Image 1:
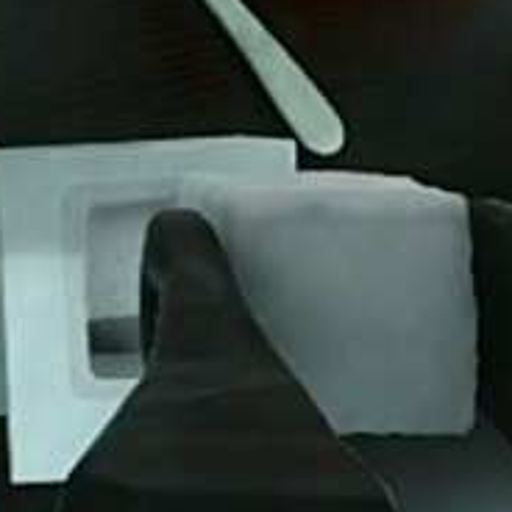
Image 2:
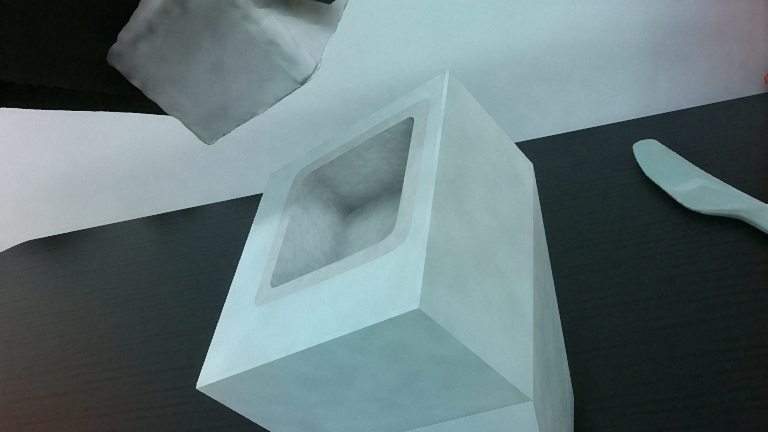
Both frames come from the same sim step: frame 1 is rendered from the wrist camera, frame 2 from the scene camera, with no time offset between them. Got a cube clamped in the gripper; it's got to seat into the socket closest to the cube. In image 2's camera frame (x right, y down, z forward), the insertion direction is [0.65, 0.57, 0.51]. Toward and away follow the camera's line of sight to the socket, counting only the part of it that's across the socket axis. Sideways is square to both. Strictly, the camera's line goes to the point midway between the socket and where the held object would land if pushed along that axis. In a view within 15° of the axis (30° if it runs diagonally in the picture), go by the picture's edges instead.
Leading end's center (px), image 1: (275, 270)
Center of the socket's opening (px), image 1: (175, 286)
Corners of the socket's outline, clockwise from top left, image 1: (79, 201), (259, 192), (272, 372), (89, 382)
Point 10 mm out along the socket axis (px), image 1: (186, 298)
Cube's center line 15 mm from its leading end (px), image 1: (310, 290)
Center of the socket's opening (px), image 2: (342, 201)
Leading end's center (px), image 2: (287, 65)
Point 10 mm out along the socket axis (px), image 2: (310, 174)
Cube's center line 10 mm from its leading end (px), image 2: (249, 30)
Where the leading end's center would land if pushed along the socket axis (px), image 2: (383, 156)
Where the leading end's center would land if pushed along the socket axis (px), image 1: (223, 242)

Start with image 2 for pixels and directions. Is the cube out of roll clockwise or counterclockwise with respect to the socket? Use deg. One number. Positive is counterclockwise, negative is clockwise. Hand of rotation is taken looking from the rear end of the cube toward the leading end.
-3

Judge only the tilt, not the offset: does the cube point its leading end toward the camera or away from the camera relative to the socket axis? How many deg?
1 degree toward

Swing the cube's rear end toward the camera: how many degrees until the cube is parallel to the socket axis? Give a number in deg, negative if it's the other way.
1
